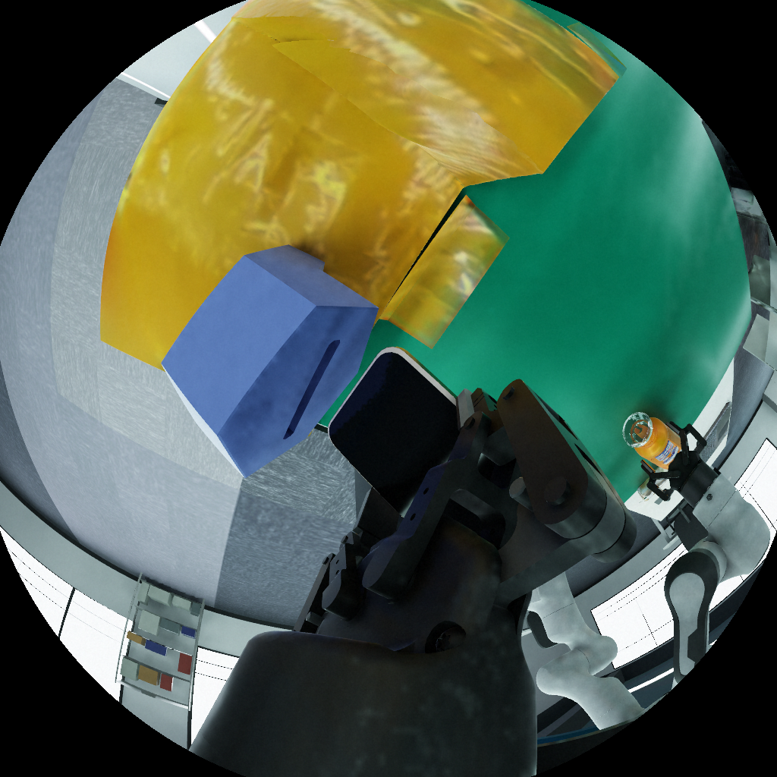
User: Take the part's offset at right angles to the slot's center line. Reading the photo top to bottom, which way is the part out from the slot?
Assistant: Toward the top
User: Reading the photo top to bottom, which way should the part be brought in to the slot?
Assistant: Toward the bottom
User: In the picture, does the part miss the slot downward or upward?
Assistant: It misses upward in the picture.
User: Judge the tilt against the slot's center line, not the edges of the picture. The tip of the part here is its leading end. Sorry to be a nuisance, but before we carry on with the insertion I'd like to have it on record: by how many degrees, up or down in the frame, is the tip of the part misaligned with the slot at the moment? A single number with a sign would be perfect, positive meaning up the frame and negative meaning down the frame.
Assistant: +7.4°
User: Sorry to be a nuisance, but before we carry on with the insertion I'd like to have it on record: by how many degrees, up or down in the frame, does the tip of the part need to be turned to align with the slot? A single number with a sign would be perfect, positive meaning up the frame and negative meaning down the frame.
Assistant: -7.4°
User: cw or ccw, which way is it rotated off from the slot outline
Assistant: cw
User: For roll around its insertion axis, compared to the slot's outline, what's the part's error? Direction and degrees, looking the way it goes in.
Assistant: Clockwise 1.7°
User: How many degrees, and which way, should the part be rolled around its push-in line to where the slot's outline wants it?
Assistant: 1.7° counterclockwise.
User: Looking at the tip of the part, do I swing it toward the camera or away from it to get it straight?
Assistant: Toward
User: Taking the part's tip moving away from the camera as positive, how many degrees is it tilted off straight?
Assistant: 5.3°
